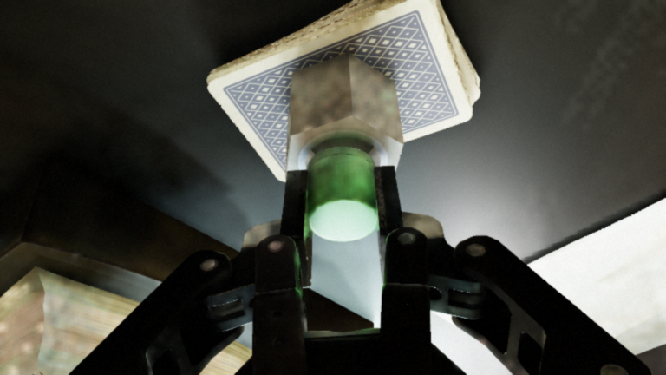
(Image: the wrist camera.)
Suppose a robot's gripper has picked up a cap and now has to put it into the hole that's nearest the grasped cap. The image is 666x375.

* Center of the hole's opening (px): (343, 163)
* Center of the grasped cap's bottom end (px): (341, 170)
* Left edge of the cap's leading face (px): (306, 172)
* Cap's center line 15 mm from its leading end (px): (342, 203)
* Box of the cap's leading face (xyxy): [306, 146, 376, 193]
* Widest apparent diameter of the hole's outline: 75 px
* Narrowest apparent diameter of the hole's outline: 53 px
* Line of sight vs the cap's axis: 48 deg
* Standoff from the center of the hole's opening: 1.3 mm
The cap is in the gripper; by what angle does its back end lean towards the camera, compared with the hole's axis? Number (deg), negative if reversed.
-2
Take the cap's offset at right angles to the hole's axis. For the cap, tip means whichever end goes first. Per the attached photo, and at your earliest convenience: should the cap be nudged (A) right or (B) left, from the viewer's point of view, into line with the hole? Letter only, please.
A
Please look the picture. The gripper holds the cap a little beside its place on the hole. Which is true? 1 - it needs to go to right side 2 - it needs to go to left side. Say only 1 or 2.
1
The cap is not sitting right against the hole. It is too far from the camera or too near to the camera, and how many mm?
Too far from the camera, by 2.4 mm.
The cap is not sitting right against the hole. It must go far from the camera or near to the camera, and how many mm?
Near to the camera, by 2.4 mm.
